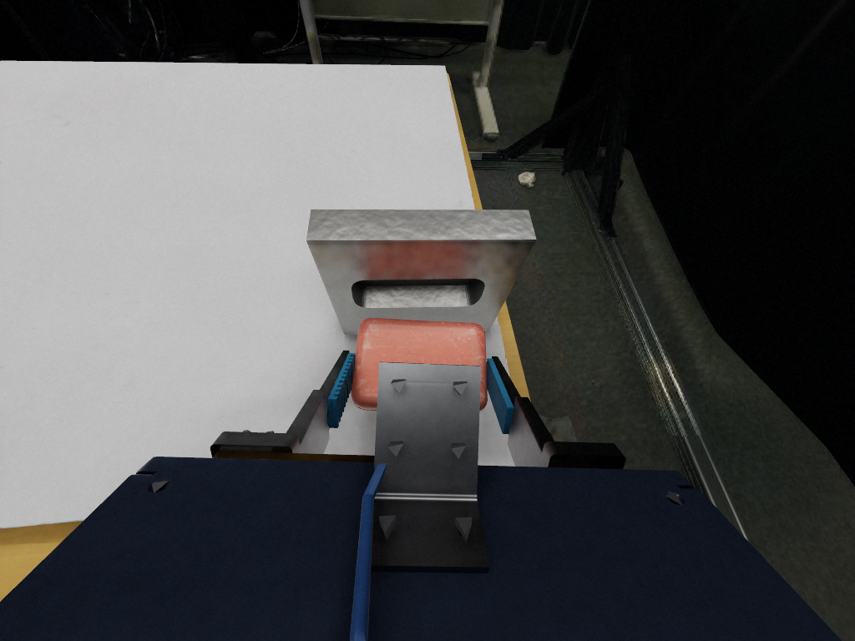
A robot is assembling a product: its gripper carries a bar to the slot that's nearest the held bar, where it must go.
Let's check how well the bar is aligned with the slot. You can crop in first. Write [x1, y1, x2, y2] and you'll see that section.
[300, 240, 530, 470]
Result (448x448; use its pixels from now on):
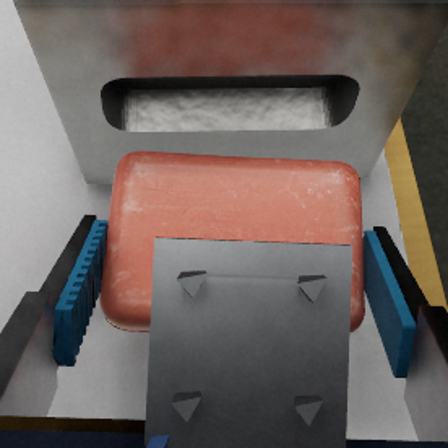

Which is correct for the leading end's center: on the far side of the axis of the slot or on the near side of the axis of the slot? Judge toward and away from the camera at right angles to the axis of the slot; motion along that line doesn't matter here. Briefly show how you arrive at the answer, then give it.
Leading end at [237, 163], slot at [230, 105]
Gap along the axis ≈ 14.9 mm
Pushed straight in, it lands at [235, 124]
Its miss has a component of 19.2 px to the far side
Scale that way ≈ 1.56 px/mm
Offset = 19.2 / 1.56 = 12.3 mm
=> Far side

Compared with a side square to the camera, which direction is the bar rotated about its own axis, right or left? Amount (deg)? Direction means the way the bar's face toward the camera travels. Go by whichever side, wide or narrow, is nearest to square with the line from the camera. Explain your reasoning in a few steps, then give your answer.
Across its leading end, its midline runs from [128, 158] to [345, 168]
Square to the camera, that would run from [128, 158] to [346, 168]
So it's rolled about 1° right
=> Right, 1 deg

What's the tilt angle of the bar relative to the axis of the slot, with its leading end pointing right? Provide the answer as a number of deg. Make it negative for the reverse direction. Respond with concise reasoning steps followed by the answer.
Leading end at [237, 163]
20 mm back along its center line: [235, 222]
If it were straight, that would be at [240, 220]
The difference has a component of 5.4 px left
At about 3.15 px/mm, that's 5.4 / 3.15 = 1.7 mm
Its rear end leans asin(1.7 / 20) = 5° that way, so its leading end points right
=> 5

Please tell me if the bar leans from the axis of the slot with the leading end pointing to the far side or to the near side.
Near side

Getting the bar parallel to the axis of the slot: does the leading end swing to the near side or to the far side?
Far side

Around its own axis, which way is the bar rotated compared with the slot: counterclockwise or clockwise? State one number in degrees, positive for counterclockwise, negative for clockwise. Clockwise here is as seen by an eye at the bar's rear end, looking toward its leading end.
0
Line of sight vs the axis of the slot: 58 deg
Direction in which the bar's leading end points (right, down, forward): [0.03, -0.92, 0.38]
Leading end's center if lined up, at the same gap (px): [232, 145]
